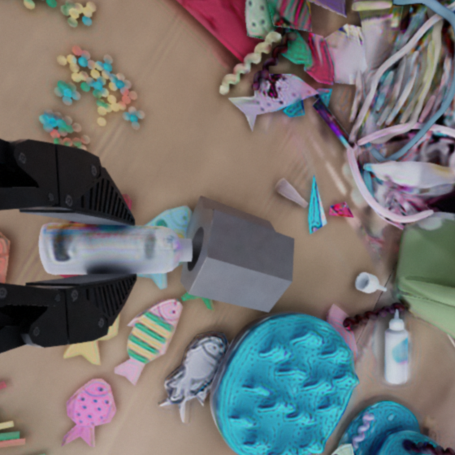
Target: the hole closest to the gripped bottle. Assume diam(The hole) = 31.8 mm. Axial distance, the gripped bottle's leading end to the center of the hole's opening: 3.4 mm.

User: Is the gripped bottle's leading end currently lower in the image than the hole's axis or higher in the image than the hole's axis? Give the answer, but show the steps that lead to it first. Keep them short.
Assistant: Leading end at (190, 250), hole at (195, 248)
Gap along the axis ≈ 3.4 mm
Pushed straight in, it lands at (195, 251)
Its miss has a component of 2.4 px toward the bottom of the picture
Scale that way ≈ 1.45 px/mm
Offset = 2.4 / 1.45 = 1.7 mm
Answer: lower
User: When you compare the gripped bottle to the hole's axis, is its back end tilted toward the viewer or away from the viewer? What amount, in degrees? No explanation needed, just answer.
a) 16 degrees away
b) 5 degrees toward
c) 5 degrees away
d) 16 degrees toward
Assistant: c
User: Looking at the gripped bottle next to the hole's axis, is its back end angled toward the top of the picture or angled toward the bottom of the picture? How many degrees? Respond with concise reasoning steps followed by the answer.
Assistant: Leading end at (190, 250)
50 mm back along its center line: (111, 249)
If it were straight, that would be at (113, 227)
The difference has a component of 21.9 px toward the bottom of the picture
At about 1.6 px/mm, that's 21.9 / 1.6 = 13.7 mm
Its back end leans asin(13.7 / 50) = 16° that way, so its leading end points toward the top of the picture
Answer: down, 16 degrees
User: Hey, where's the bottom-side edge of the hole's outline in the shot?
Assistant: (189, 271)
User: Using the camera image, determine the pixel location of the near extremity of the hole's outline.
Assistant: (200, 250)
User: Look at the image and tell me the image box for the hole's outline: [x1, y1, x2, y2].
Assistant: [187, 226, 203, 271]
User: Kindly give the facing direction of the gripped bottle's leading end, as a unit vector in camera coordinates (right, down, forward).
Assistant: [0.95, -0.04, 0.30]
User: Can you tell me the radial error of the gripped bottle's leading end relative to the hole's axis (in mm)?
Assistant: 3.3 mm
